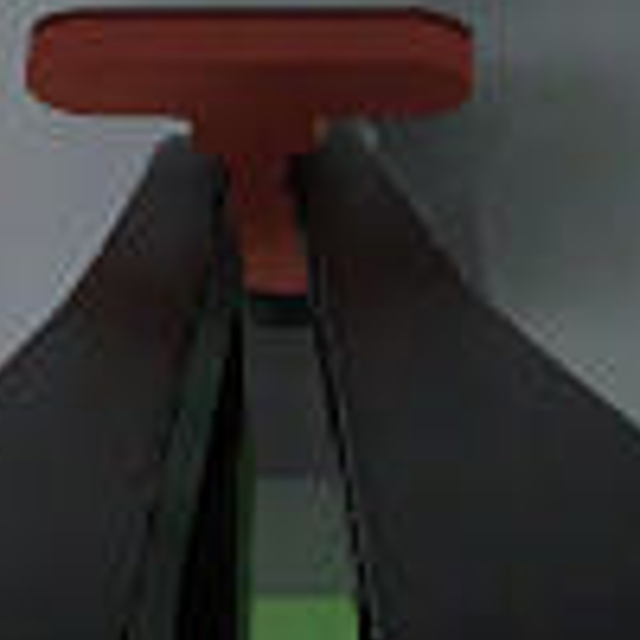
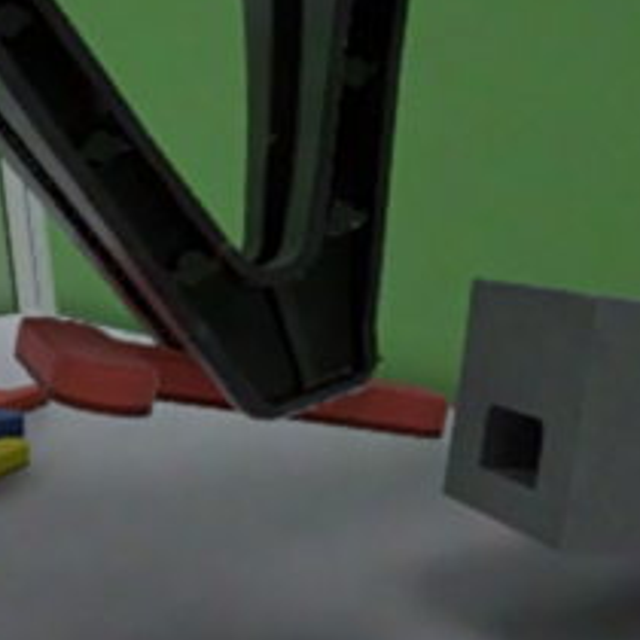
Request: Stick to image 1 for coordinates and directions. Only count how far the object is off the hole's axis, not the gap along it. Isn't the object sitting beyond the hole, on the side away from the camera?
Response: No
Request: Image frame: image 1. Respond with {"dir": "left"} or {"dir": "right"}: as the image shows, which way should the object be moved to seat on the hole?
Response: {"dir": "right"}
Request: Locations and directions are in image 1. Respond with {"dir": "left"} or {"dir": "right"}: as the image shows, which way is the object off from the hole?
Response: {"dir": "left"}
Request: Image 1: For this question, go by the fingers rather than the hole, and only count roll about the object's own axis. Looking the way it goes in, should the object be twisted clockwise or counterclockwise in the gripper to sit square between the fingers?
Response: It should be twisted counterclockwise in the gripper.
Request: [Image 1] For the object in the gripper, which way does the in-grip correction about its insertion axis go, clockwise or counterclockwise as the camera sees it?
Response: counterclockwise
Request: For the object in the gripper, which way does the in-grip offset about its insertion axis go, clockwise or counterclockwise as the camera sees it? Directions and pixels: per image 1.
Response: clockwise
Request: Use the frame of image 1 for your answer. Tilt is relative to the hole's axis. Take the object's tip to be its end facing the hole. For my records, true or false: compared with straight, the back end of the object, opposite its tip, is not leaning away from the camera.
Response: True
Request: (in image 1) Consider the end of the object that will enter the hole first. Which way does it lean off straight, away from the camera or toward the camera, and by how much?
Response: Away from the camera, 3°
